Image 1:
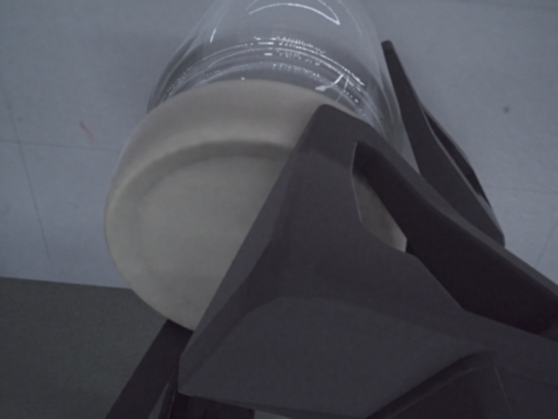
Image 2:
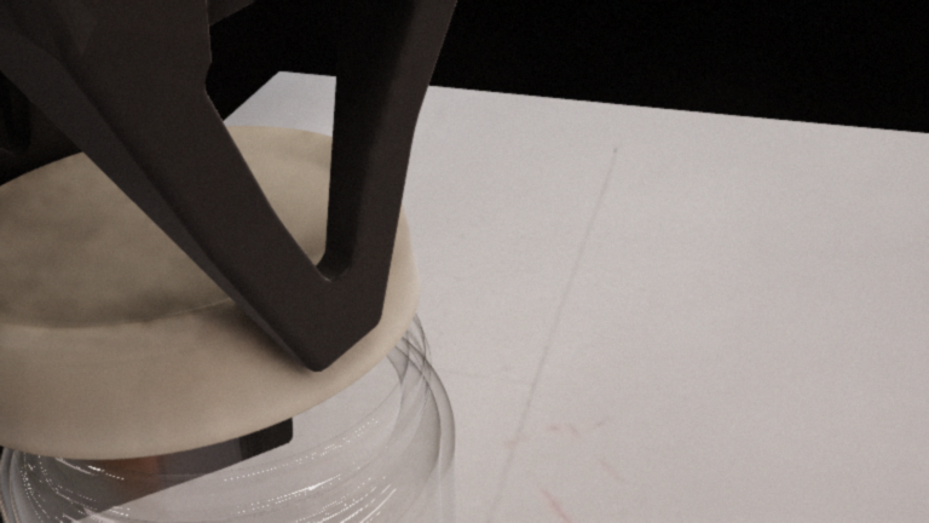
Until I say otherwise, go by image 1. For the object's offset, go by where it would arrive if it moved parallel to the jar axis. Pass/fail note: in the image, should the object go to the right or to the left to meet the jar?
To the right
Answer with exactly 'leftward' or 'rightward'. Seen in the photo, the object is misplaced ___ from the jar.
leftward
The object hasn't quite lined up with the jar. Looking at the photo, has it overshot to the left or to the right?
It has overshot to the left.
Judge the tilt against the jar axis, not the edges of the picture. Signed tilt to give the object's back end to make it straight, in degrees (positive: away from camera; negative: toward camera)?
-5°
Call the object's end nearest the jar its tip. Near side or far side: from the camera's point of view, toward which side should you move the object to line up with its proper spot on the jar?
Near side
